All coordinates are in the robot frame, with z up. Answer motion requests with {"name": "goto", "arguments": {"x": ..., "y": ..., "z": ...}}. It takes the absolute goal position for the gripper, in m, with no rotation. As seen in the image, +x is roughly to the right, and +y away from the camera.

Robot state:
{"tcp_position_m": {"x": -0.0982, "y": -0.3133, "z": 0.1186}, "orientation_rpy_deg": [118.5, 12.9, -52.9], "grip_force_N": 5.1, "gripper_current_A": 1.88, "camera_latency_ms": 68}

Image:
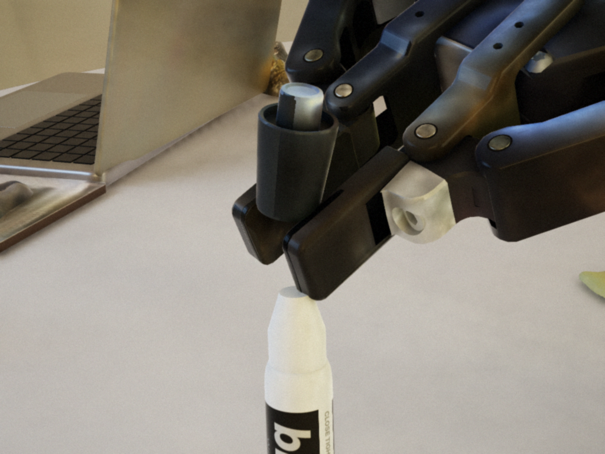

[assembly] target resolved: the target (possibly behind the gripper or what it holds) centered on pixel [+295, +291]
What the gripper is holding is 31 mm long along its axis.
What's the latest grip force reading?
5.1 N
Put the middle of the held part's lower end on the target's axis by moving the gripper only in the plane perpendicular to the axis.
{"name": "goto", "arguments": {"x": -0.0972, "y": -0.3162, "z": 0.1186}}
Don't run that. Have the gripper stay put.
{"name": "goto", "arguments": {"x": -0.0982, "y": -0.3133, "z": 0.1186}}
